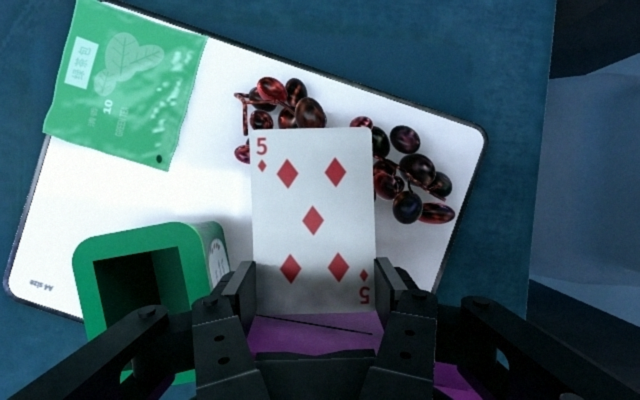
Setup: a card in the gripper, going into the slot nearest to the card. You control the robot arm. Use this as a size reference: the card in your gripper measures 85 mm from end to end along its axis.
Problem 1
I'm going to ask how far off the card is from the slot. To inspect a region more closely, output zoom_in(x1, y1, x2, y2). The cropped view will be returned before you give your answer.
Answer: zoom_in(80, 40, 440, 400)
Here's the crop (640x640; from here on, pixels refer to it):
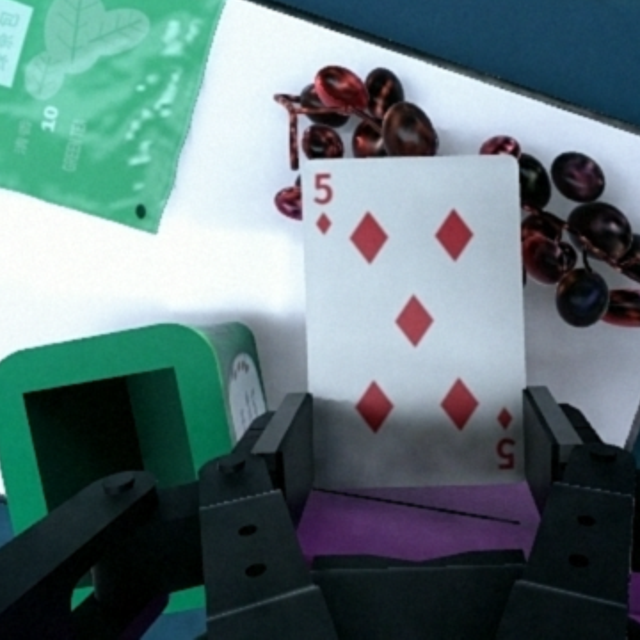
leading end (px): [420, 486]
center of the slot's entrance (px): [416, 505]
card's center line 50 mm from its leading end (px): [414, 292]
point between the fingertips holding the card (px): [418, 428]
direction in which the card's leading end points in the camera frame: [0.03, 1.00, 0.00]
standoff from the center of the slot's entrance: 8 mm
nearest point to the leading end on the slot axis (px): [421, 476]
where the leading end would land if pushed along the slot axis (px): [415, 517]
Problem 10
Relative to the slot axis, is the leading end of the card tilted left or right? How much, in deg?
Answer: right, 12°
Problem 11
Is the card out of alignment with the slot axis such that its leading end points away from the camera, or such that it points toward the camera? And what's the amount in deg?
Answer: toward, 2°
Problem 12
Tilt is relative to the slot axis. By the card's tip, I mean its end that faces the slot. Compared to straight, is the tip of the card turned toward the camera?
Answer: Yes
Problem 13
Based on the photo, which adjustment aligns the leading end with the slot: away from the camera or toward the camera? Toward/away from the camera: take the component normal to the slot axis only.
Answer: away
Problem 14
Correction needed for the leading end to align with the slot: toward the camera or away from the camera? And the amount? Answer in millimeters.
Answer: away, 7 mm
